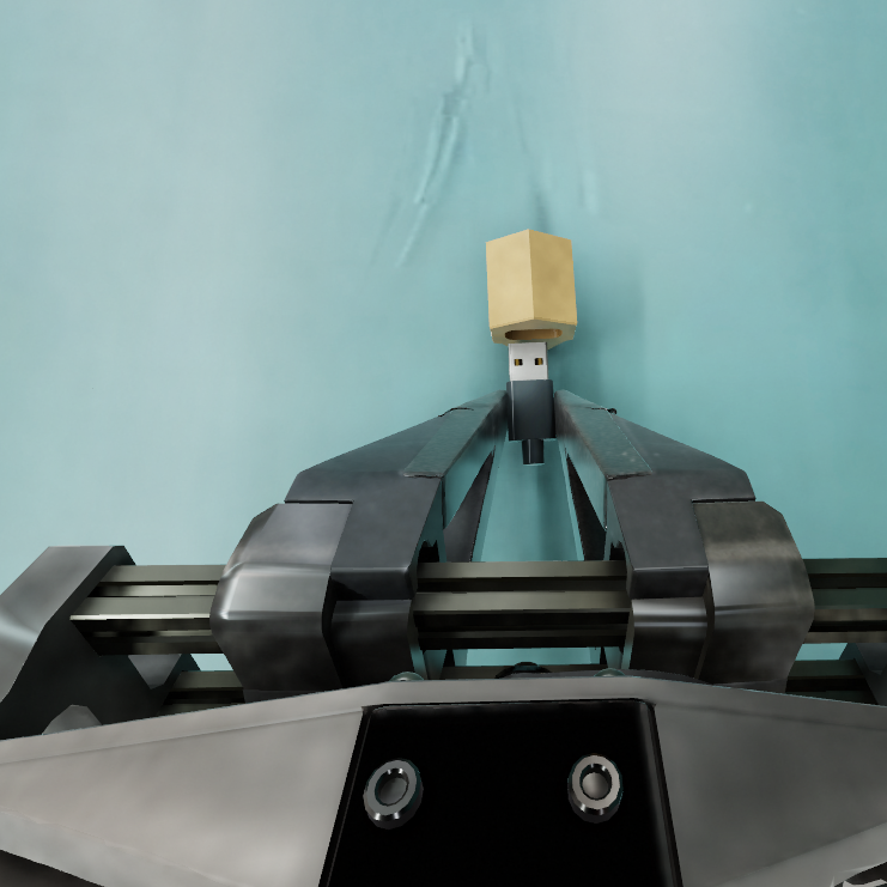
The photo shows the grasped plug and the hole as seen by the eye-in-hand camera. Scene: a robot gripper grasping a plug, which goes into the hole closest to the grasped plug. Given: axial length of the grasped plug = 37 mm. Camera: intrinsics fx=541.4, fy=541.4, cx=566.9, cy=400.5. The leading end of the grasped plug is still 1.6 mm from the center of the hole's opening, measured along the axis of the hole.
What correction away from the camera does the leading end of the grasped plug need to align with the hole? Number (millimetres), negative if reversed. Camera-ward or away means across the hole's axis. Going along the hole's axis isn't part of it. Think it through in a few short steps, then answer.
Leading end at (527, 345), hole at (533, 334)
Gap along the axis ≈ 1.6 mm
Pushed straight in, it lands at (527, 340)
Its miss has a component of 5.2 px away from the camera
Scale that way ≈ 0.96 px/mm
Offset = 5.2 / 0.96 = 5.4 mm
Final answer: -5.4

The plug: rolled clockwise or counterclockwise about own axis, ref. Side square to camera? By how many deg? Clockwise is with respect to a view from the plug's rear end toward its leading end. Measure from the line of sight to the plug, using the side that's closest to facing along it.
0 deg

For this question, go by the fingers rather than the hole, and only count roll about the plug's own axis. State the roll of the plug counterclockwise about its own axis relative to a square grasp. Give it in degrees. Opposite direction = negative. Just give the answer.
-1

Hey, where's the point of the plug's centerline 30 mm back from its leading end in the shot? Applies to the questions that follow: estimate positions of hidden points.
(532, 441)

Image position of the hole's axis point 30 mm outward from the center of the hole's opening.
(539, 433)

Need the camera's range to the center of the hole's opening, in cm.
16.4 cm

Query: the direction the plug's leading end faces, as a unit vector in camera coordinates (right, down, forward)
[-0.06, -0.98, 0.19]

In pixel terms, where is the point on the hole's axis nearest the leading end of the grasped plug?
(533, 339)
